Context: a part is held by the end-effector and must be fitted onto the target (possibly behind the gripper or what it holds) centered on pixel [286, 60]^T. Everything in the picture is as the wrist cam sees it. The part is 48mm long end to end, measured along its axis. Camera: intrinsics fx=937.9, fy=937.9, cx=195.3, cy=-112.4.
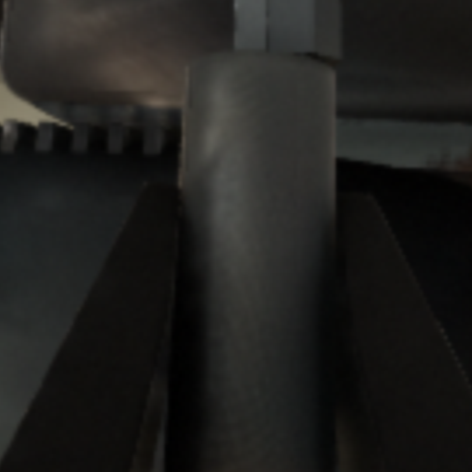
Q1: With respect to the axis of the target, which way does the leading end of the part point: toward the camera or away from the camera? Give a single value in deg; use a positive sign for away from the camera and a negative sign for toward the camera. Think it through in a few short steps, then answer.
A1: If it were straight, the part would be seen about 82° from end-on
It's seen about 73° from end-on
Its rear end leans 82 - 73 = 9° toward the camera, so its leading end points away from the camera
Final answer: +9

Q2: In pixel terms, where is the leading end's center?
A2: [260, 73]

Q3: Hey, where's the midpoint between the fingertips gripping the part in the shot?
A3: [269, 199]

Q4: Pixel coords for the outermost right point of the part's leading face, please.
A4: [335, 76]

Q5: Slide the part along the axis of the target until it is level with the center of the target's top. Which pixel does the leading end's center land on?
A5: [260, 58]

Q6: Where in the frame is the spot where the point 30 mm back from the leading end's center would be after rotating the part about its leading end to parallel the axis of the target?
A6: [252, 362]
